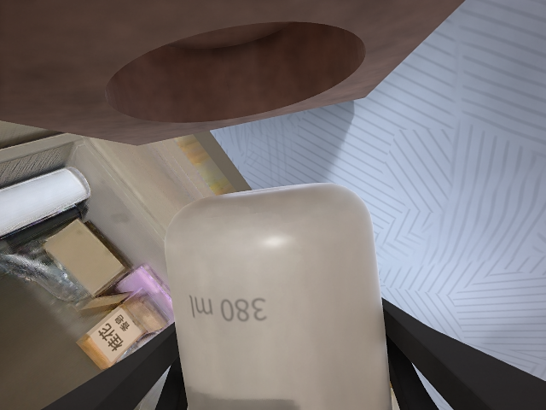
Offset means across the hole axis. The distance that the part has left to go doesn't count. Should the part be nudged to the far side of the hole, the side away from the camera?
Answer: No
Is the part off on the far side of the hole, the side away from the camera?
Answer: Yes
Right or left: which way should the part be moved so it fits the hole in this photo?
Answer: left
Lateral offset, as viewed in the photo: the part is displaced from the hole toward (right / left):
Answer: Right
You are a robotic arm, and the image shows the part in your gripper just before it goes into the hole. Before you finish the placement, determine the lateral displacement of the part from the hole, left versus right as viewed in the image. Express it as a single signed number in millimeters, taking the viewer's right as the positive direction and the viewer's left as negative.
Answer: +1 mm
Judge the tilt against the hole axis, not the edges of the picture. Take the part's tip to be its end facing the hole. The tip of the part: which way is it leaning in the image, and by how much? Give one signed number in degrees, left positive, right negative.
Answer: -4°
